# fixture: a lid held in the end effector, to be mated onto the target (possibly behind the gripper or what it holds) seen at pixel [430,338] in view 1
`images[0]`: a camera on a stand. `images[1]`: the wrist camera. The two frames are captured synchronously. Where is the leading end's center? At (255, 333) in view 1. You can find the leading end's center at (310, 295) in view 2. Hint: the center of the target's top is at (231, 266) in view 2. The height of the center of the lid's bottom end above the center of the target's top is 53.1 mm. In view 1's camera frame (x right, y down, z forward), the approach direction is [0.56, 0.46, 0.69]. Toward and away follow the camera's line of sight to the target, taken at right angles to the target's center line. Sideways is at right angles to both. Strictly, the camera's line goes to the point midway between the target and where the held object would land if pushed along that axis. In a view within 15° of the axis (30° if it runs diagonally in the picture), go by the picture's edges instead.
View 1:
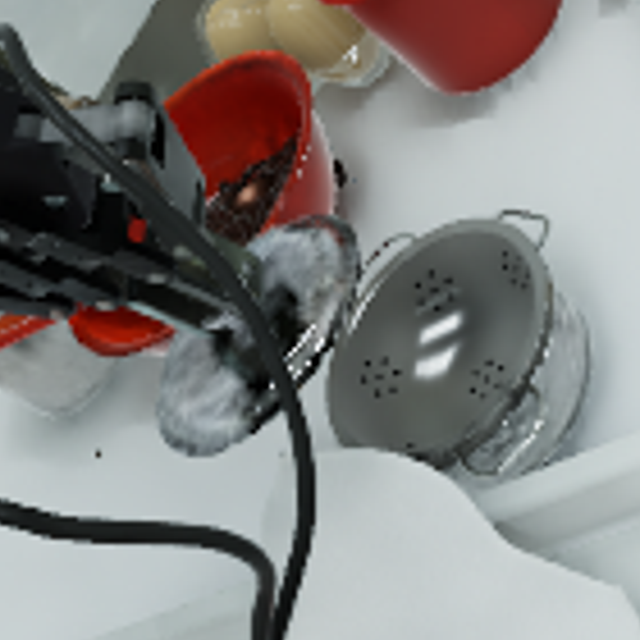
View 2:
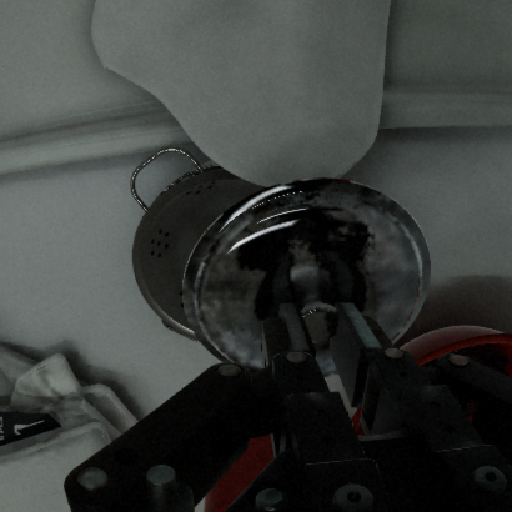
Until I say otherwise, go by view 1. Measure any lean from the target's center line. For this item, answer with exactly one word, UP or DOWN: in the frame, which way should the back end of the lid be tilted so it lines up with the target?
DOWN
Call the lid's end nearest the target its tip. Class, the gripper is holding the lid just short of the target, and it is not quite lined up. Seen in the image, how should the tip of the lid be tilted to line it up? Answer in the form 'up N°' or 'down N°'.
up 3°
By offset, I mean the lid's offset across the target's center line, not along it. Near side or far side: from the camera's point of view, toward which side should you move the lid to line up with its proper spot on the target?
Near side
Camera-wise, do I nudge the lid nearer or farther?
nearer
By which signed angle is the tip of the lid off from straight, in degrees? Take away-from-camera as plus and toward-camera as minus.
-6°
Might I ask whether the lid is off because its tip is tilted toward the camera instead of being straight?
Yes
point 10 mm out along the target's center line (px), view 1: (412, 325)
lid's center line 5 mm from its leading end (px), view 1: (245, 325)
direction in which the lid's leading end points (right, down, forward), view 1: [0.59, 0.54, 0.61]
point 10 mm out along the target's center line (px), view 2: (230, 276)
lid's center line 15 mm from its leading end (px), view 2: (316, 320)
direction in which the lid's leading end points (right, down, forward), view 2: [-0.02, -0.54, 0.84]
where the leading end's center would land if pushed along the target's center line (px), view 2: (296, 236)
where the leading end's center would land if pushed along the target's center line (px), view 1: (358, 400)
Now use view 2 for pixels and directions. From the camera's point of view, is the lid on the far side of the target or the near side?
The near side
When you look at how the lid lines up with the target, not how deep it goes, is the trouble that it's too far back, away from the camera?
No
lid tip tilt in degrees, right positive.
-2
